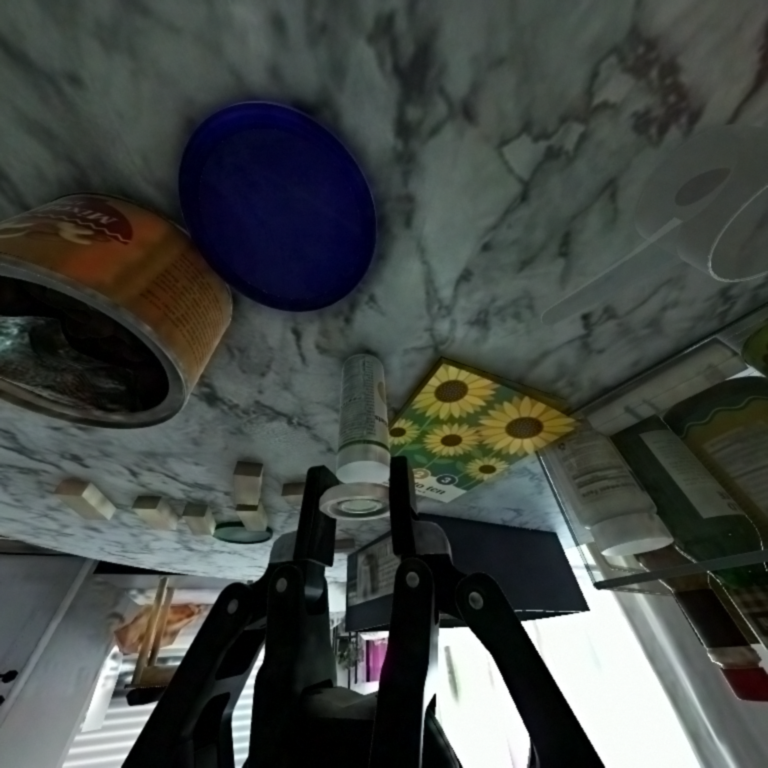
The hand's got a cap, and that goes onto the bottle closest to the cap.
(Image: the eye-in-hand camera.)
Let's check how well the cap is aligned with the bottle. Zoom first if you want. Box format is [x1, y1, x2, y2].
[300, 400, 440, 540]
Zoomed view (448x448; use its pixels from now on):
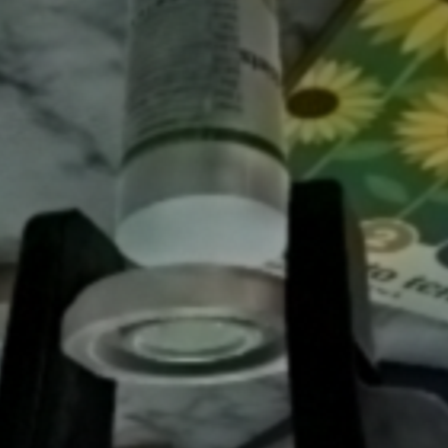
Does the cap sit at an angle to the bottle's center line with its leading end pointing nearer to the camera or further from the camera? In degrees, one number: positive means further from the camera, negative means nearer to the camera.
-3.7
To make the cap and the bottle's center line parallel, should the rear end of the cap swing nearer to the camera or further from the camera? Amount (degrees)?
Nearer, 3.7°
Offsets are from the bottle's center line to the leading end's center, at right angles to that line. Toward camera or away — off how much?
17.8 mm toward the camera.
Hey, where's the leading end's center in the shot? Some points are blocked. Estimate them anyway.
(191,305)
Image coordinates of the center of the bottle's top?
(204,238)
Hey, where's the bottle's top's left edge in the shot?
(113,240)
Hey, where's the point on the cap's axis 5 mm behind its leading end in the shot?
(191,343)
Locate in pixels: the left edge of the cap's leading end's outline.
(74,307)
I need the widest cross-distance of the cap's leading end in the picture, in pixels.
234 px
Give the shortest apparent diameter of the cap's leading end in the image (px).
80 px
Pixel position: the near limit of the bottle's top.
(204,194)
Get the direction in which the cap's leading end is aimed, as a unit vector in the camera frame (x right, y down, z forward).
[-0.04, -0.77, 0.64]
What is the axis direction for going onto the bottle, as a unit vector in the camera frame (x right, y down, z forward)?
[-0.05, -0.72, 0.69]
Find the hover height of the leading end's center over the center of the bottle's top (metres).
0.0184 m
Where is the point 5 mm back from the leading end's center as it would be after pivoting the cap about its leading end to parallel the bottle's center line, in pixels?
(191,343)
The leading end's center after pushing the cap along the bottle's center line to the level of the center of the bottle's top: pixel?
(192,183)
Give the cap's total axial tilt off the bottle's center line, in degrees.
3.7°
